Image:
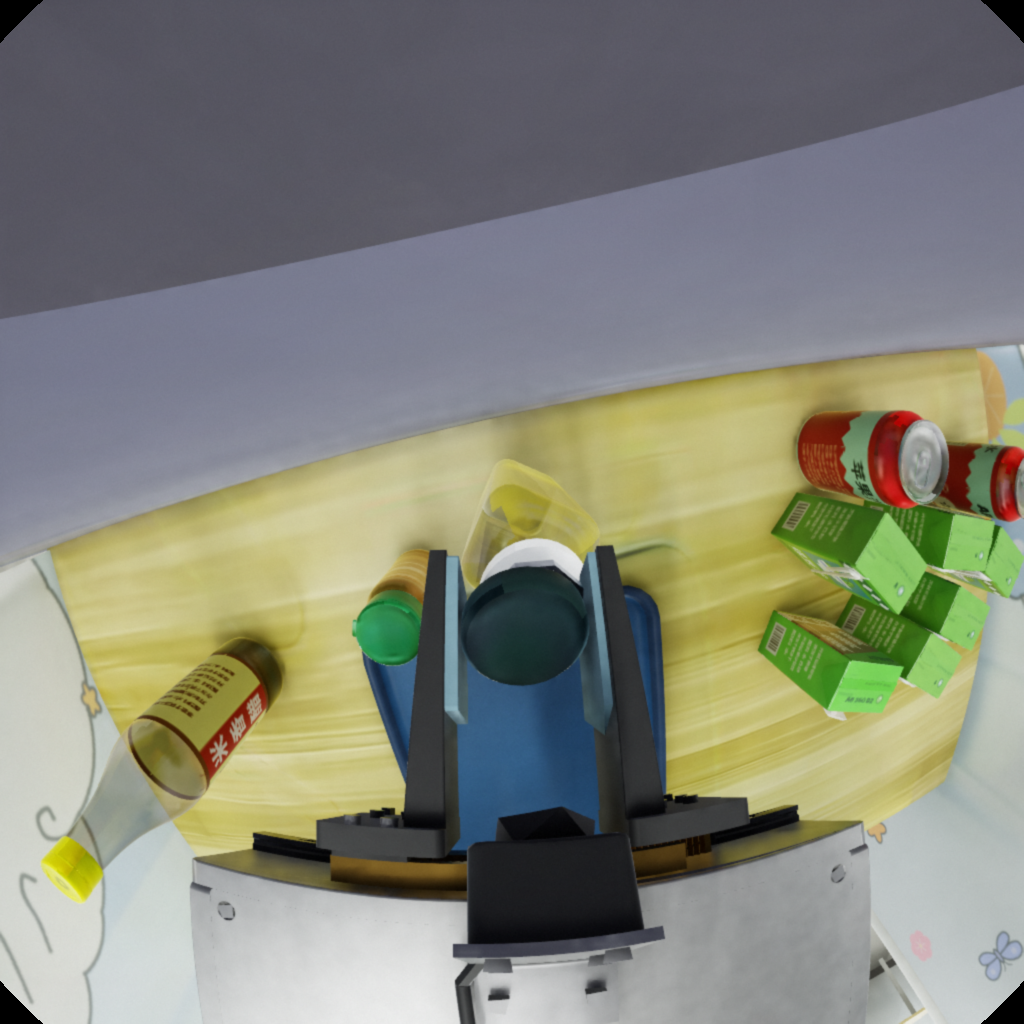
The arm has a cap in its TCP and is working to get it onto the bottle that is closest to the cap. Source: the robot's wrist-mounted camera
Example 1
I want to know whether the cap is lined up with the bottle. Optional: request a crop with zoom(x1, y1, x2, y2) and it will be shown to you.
zoom(380, 530, 590, 740)
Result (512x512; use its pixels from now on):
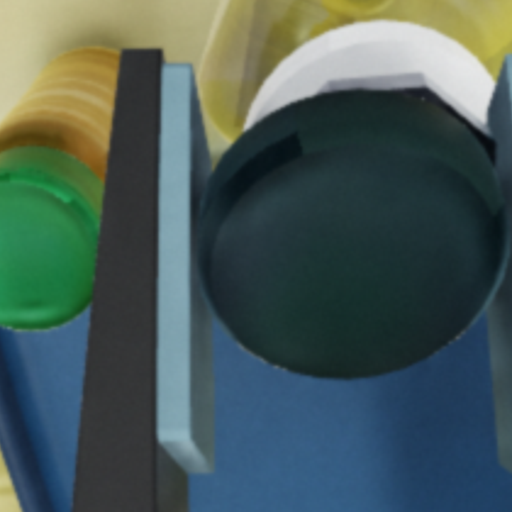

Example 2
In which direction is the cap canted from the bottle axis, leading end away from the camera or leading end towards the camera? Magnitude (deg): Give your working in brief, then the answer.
If it were straight, the cap would be seen about 23° from end-on
It's seen about 32° from end-on
Its tail end leans 32 - 23 = 9° away from the camera, so its leading end points towards the camera
=> 9° towards

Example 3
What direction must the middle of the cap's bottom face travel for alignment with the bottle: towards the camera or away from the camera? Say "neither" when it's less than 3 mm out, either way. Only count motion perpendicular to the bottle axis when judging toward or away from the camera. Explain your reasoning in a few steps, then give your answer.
Leading end at (350, 222), bottle at (386, 199)
Gap along the axis ≈ 4.2 mm
Pushed straight on, it lands at (348, 207)
Its miss has a component of 1.6 px away from the camera
Scale that way ≈ 8.45 px/mm
Offset = 1.6 / 8.45 = 0.2 mm
=> neither

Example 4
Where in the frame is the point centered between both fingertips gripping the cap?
(343, 113)

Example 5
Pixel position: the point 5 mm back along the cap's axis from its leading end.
(352, 247)

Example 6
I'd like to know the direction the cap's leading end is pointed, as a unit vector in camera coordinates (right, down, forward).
[-0.04, -0.32, 0.95]

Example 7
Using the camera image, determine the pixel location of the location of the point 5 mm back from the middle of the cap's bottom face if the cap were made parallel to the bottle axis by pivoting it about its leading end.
(352, 241)

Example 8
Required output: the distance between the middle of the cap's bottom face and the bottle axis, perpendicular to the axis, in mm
4.2

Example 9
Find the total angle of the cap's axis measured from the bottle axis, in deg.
9
